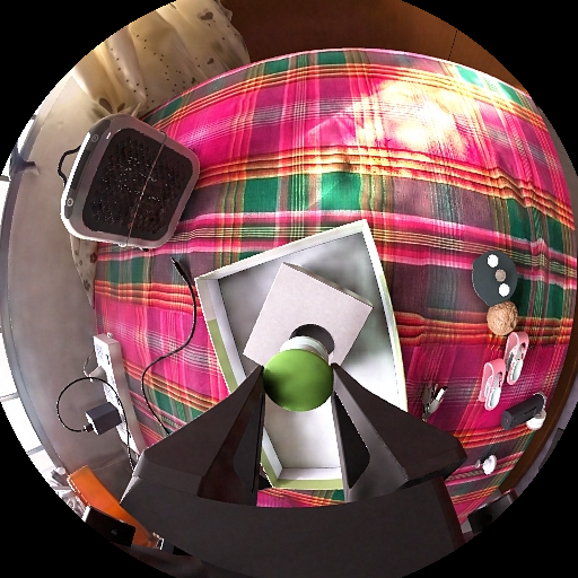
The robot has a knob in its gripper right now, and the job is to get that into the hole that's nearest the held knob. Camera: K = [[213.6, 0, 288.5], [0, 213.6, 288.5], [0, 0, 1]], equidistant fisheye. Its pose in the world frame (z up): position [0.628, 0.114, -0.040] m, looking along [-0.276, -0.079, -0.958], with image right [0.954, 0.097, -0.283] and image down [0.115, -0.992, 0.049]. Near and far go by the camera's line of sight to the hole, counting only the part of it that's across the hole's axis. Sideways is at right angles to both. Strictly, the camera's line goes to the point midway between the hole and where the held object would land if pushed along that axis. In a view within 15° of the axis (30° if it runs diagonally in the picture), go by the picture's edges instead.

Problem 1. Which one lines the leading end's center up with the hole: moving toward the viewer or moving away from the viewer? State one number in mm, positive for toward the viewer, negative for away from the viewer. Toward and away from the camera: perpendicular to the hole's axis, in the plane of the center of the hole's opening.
2.3
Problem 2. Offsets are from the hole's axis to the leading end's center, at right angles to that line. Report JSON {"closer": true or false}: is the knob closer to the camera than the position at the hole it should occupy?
{"closer": false}
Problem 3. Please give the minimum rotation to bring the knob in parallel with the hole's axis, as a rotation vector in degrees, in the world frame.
[0, -8, 0]
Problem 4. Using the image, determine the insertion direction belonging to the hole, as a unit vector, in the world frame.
[0.00, 0.00, -1.00]
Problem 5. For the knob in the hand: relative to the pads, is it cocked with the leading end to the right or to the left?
Right
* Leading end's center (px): (303,359)
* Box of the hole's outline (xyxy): [288, 323, 334, 368]
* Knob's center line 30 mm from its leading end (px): (297,383)
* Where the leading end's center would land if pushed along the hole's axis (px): (309,349)
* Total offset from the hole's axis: 2.3 mm
